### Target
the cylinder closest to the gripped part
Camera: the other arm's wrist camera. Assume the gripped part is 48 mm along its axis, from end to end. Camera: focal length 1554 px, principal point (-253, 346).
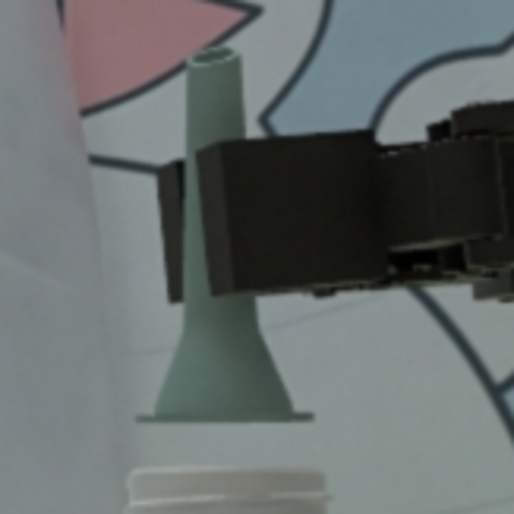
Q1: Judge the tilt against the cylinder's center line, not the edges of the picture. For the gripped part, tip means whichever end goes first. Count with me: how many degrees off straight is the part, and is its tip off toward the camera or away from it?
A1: 5 degrees, away from the camera.
